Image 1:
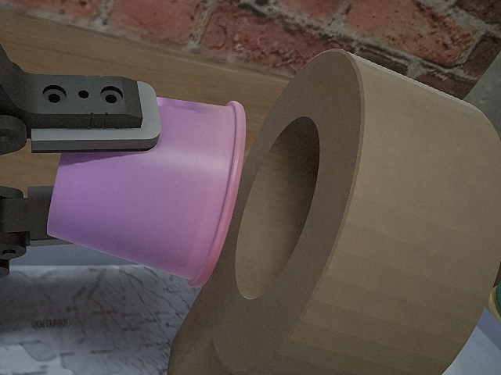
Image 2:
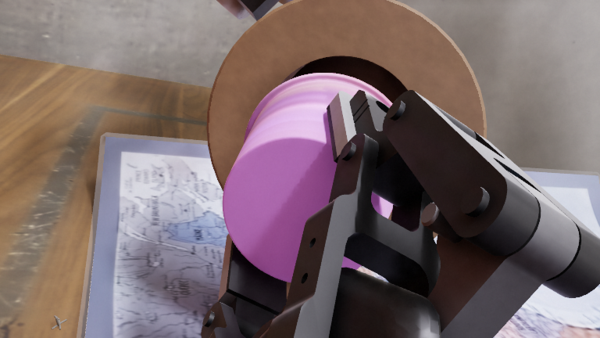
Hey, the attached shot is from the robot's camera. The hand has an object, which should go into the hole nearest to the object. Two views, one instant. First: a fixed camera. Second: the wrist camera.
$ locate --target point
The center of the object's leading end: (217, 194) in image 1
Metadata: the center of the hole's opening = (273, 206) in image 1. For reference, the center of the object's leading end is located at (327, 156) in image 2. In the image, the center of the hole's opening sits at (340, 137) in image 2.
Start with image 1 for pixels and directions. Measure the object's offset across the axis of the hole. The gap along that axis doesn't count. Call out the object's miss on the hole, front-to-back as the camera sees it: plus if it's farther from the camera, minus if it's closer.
+4.0 mm
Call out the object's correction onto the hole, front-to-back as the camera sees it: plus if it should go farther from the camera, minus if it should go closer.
-4.0 mm
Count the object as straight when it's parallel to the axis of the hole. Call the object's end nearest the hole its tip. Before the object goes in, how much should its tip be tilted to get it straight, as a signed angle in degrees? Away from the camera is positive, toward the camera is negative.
+3°
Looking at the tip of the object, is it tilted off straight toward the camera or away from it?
Toward
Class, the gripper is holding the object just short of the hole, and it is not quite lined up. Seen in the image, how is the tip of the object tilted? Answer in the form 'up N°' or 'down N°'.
up 5°
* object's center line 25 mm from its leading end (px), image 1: (148, 179)
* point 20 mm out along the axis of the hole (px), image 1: (222, 189)
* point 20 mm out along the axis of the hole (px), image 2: (334, 147)
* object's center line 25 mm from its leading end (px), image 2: (316, 180)
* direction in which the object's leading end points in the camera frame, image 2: [0.20, -0.36, 0.91]
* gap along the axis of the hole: 20.0 mm
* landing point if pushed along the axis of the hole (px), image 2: (333, 145)
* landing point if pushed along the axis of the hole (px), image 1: (267, 211)
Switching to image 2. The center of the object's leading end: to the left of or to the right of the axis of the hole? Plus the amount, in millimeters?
3.0 mm left
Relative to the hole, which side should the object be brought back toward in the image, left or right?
Right
